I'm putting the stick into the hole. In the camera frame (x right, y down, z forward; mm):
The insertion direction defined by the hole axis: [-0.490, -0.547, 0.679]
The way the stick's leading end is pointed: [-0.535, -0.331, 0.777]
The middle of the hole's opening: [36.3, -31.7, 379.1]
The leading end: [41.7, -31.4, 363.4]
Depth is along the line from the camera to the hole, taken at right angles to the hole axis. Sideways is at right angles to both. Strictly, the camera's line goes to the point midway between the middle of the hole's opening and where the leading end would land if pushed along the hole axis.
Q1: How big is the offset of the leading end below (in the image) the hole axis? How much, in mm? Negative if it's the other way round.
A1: -5
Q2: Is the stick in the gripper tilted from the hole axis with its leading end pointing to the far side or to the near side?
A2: Far side
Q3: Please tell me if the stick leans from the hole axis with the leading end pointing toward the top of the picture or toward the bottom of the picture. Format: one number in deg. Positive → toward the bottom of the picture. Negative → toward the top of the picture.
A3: 12
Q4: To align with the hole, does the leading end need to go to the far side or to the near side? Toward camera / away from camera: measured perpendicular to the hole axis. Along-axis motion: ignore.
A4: Far side
